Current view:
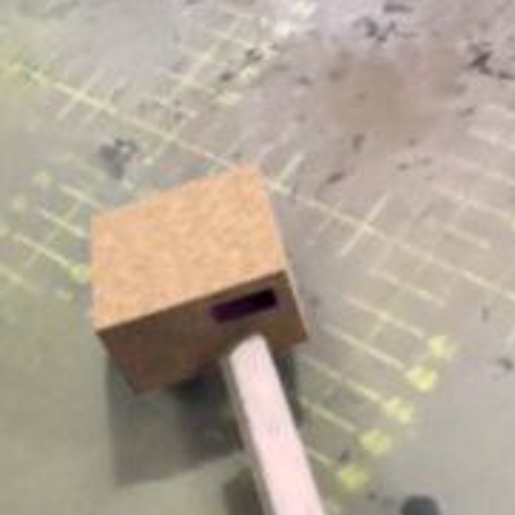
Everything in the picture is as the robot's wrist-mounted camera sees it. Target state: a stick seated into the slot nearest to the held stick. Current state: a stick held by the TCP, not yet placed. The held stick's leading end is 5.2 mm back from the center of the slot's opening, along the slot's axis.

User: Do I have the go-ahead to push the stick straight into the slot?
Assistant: No. Swing the stick's back end 4.9° left and 4.3° toward the camera, pivoting on its leading end. Turn it 14.0° clockwise, as seen from its back end. Shift the stick 2.6 mm right and 4.9 mm toward the camera. Then guide it straight in.
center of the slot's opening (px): [244, 306]
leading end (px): [239, 340]
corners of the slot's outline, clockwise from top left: [210, 307], [271, 287], [277, 304], [218, 324]
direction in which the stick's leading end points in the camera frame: [-0.27, -0.77, 0.58]
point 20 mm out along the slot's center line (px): [258, 370]
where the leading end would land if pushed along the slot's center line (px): [236, 325]
